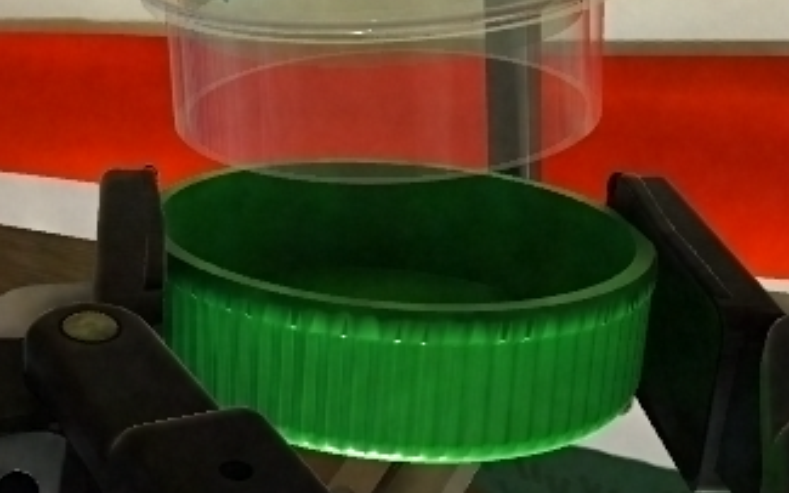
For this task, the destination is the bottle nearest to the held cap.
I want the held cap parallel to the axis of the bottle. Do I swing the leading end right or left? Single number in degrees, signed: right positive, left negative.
-5
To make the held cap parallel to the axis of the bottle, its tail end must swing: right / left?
Right
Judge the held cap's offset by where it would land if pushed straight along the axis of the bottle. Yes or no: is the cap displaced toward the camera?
Yes
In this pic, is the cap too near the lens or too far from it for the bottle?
Too near
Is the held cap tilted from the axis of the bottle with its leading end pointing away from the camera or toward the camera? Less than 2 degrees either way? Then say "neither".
Away
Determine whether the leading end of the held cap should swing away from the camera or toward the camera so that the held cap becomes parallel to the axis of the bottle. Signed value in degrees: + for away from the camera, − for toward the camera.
-7
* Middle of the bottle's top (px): [381, 108]
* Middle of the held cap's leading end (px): [389, 221]
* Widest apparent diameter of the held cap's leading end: 519 px
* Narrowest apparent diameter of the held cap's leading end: 150 px
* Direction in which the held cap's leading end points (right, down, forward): [0.01, -0.98, -0.21]
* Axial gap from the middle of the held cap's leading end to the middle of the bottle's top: 11.9 mm
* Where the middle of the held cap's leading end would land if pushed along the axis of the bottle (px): [386, 127]
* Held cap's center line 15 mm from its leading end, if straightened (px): [394, 334]
